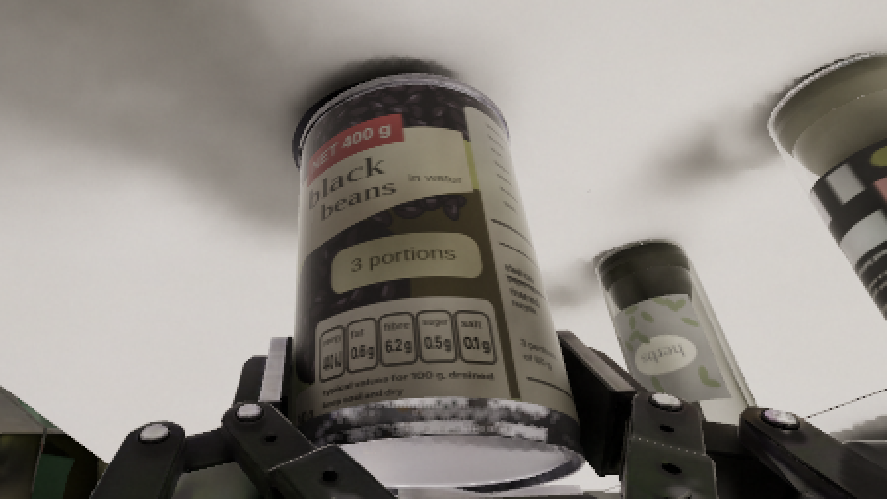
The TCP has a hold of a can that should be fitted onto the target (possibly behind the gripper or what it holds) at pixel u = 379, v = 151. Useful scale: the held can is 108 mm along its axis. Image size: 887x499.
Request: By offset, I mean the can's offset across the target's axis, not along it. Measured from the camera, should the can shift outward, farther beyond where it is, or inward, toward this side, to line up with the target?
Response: Outward
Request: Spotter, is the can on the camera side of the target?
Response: Yes
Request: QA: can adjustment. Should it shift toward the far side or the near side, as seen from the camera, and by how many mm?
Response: Far side, 5.3 mm
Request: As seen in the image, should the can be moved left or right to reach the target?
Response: Left
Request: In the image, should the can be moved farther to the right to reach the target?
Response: No
